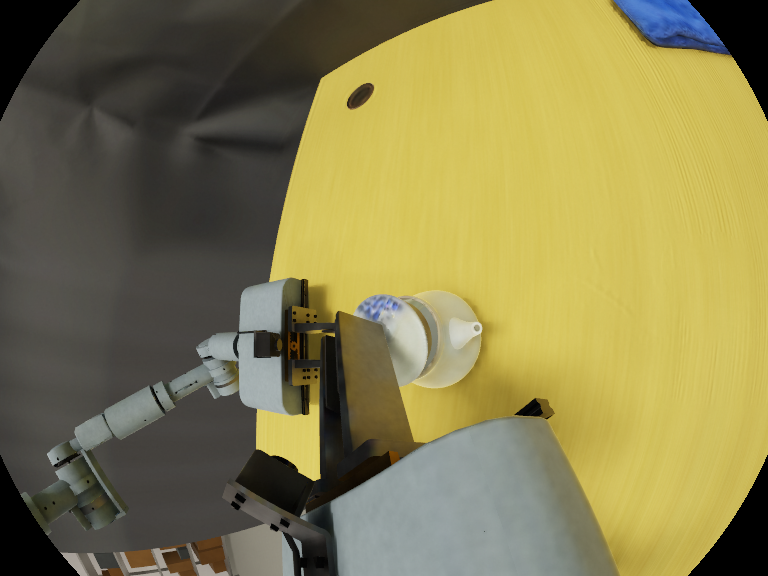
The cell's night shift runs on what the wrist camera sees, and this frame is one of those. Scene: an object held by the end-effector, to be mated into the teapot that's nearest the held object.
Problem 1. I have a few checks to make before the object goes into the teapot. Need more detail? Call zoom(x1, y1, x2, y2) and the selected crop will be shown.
zoom(320, 280, 470, 430)
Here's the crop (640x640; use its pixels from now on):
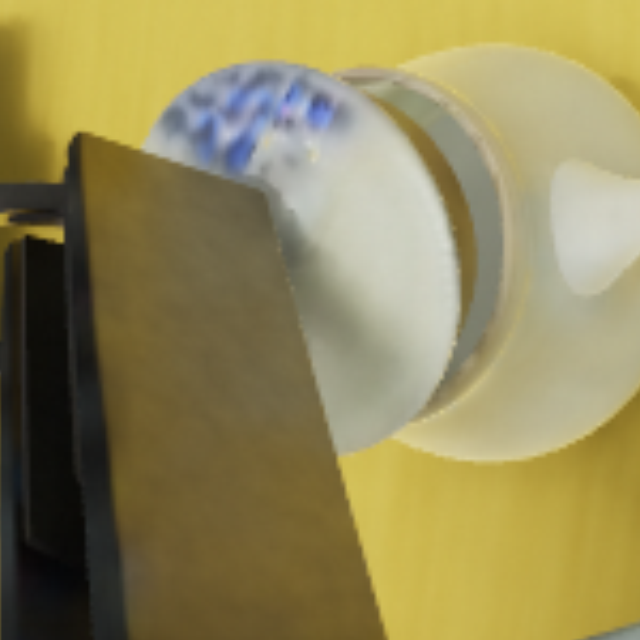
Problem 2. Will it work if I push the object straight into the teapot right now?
Not yet. Swing the object's tail end 14° toward the top of the picture, pivoting on its leading end. Shift the object 2.6 mm away from the viewer. Then push it straight in.
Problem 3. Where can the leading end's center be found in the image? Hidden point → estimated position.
[335, 242]
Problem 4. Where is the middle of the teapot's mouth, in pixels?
[347, 248]
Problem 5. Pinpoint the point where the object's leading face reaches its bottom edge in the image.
[349, 394]
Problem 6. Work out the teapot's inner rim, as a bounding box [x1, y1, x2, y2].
[216, 78, 501, 418]
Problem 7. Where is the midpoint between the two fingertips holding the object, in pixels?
[133, 227]
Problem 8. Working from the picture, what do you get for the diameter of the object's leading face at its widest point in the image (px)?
318 px
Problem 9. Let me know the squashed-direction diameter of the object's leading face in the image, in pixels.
258 px
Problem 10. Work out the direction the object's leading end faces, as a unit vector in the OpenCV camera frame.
[0.60, -0.08, 0.80]
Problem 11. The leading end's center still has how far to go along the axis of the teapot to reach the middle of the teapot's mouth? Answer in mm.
7.5 mm
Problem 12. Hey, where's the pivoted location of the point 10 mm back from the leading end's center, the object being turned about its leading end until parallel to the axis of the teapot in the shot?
[300, 241]
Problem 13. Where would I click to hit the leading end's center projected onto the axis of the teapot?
[322, 247]
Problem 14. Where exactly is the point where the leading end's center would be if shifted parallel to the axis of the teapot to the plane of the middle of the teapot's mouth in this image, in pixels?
[360, 244]
